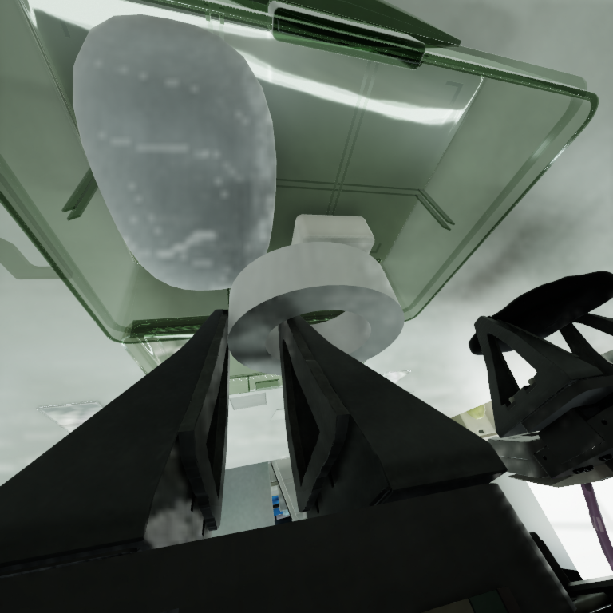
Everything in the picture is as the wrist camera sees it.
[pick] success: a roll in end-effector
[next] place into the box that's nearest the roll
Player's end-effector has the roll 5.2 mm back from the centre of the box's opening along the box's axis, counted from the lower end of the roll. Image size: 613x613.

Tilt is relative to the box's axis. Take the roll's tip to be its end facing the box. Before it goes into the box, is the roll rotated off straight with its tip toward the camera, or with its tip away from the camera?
It's rotated with its tip away from the camera.
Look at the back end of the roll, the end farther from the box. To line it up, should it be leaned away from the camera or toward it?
Away
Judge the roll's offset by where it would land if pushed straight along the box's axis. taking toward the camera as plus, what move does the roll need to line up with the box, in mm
+24.2 mm
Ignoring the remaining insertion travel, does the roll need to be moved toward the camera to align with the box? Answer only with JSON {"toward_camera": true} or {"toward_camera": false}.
{"toward_camera": true}
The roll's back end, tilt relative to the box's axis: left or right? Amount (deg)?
2° left
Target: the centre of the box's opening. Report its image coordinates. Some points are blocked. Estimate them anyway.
(304, 250)
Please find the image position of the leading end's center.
(310, 299)
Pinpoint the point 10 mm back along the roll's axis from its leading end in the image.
(314, 318)
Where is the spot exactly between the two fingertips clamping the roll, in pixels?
(254, 319)
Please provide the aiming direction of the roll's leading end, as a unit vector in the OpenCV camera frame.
[-0.15, -0.77, 0.62]
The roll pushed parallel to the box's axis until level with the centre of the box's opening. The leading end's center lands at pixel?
(308, 290)
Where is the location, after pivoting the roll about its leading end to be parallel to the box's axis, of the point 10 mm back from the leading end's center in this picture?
(315, 318)
